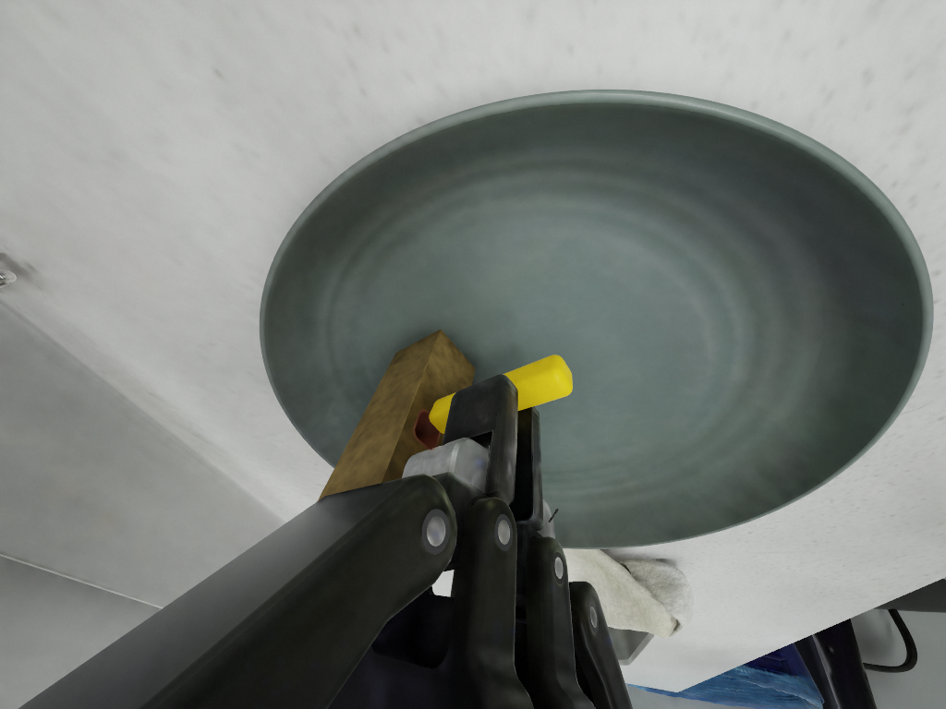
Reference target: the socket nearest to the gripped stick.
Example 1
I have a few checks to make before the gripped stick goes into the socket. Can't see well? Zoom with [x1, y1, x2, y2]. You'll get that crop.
[370, 350, 470, 450]
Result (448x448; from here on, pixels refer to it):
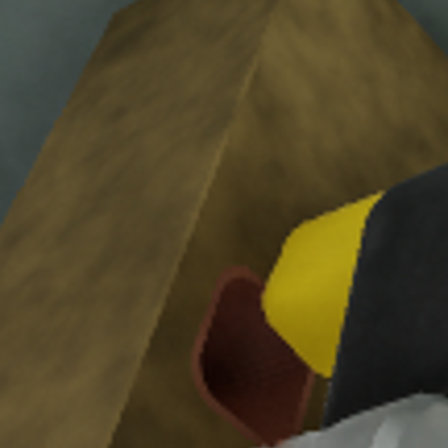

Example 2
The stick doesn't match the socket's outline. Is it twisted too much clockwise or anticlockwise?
clockwise

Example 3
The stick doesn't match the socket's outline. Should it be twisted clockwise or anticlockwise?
anticlockwise

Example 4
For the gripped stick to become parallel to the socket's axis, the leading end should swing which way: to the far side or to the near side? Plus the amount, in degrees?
Near side, 1°

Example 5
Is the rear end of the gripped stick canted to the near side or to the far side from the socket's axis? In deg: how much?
Near side, 1°

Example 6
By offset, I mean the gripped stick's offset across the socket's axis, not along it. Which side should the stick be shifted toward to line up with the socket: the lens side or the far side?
the lens side

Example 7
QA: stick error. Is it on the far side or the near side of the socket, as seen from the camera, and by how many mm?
Far side, 4.0 mm

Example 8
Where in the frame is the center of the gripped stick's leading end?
(300, 306)

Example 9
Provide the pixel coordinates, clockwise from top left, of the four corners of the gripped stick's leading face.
(283, 223), (353, 300), (318, 393), (242, 313)

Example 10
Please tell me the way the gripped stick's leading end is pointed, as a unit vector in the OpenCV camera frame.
[-0.80, 0.36, 0.48]

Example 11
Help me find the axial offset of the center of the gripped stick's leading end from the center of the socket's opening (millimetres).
2.8 mm

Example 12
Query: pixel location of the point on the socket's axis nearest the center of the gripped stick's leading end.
(283, 350)

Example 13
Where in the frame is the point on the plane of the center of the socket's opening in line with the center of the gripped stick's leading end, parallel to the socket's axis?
(276, 315)
